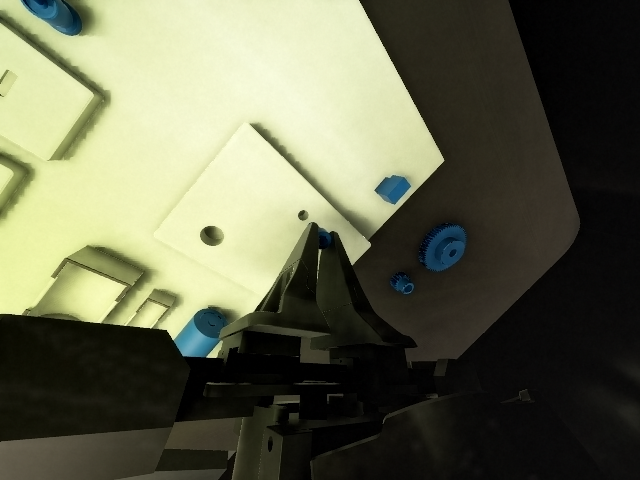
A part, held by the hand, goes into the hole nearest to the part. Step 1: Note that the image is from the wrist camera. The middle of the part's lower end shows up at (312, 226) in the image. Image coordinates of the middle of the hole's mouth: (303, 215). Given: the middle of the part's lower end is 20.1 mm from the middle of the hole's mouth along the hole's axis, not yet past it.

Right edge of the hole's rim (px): (308, 215)
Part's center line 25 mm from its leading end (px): (320, 238)
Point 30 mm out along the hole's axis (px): (312, 227)
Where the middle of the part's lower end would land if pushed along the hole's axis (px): (306, 219)
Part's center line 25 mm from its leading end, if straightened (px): (321, 239)
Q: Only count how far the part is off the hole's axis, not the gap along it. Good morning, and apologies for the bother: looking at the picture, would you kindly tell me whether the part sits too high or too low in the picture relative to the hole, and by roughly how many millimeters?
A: Too low, by 3.4 mm
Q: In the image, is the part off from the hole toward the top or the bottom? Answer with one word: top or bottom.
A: bottom
